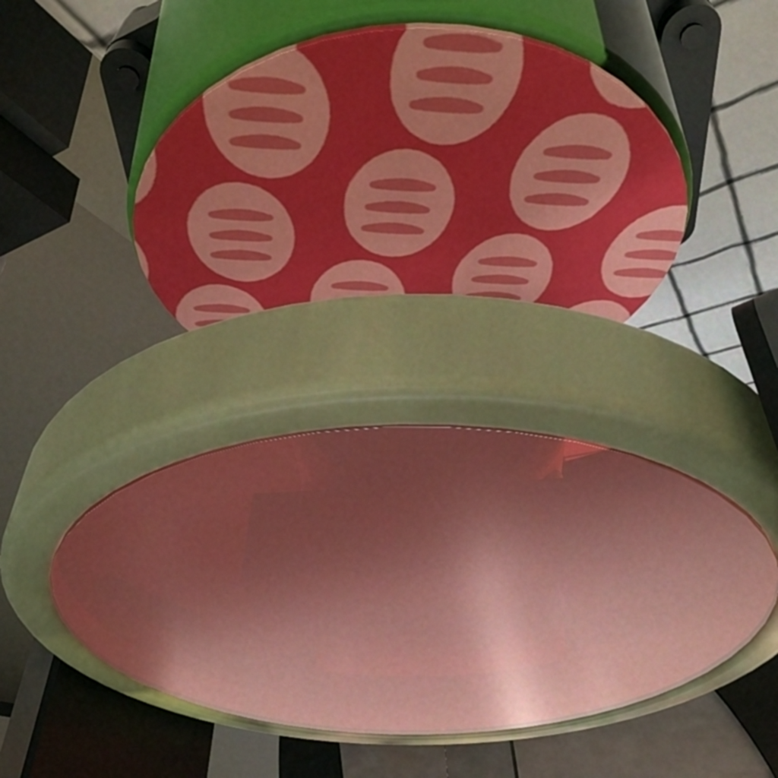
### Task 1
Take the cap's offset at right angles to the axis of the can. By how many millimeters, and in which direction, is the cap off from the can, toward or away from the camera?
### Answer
2.8 mm toward the camera
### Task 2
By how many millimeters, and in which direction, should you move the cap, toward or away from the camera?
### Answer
2.8 mm away from the camera
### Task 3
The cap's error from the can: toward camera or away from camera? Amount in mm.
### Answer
Toward camera, 2.8 mm.
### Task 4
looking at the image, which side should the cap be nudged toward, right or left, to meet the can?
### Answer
right
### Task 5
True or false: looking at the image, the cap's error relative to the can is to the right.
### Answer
False
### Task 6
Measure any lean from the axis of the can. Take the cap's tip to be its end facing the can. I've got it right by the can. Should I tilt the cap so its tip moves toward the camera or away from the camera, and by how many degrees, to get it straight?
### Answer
Tip toward the camera, 8°
